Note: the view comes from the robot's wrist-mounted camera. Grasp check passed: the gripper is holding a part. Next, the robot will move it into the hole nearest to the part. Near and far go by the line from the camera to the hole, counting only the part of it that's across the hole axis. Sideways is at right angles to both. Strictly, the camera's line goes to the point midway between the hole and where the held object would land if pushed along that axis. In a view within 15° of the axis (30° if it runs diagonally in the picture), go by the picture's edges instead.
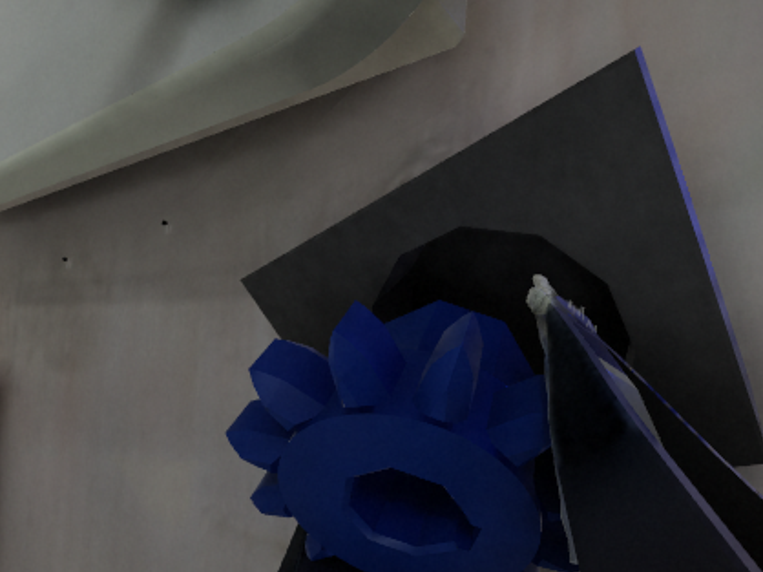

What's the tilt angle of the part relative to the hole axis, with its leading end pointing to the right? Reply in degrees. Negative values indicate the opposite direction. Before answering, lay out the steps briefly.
Leading end at (451,371)
30 mm back along its center line: (403,515)
If it were straight, that would be at (372,499)
The difference has a component of 34.9 px to the right
At about 8.03 px/mm, that's 34.9 / 8.03 = 4.3 mm
Its tail end leans asin(4.3 / 30) = 8° that way, so its leading end points to the left
Final answer: -8
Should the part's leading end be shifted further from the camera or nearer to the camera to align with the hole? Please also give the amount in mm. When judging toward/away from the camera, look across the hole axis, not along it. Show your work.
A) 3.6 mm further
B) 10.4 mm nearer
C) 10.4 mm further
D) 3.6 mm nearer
Leading end at (451,371), hole at (490,357)
Gap along the axis ≈ 4.1 mm
Pushed straight in, it lands at (458,358)
Its miss has a component of 16.6 px further from the camera
Scale that way ≈ 4.58 px/mm
Offset = 16.6 / 4.58 = 3.6 mm
Final answer: D
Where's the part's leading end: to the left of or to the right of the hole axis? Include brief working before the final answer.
Leading end at (451,371), hole at (490,357)
Gap along the axis ≈ 4.1 mm
Pushed straight in, it lands at (458,358)
Its miss has a component of 27.2 px to the left
Scale that way ≈ 5.68 px/mm
Offset = 27.2 / 5.68 = 4.8 mm
Final answer: Left
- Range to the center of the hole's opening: 8.5 cm
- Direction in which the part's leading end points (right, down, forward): [0.23, -0.59, 0.78]
